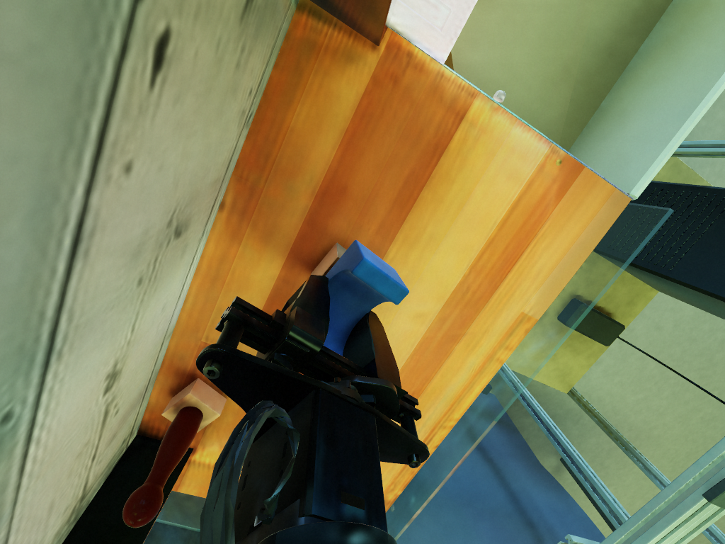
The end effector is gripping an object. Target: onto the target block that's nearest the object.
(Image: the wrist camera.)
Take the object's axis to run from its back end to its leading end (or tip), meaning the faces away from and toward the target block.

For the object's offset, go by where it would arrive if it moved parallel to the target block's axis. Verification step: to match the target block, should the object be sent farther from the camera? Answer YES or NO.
YES
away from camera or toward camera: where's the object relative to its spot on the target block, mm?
toward camera, 2 mm
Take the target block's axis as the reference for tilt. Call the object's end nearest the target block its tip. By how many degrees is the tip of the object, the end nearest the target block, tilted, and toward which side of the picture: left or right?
5° to the left
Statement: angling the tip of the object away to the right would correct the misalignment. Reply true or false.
true
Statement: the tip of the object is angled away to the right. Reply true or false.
false
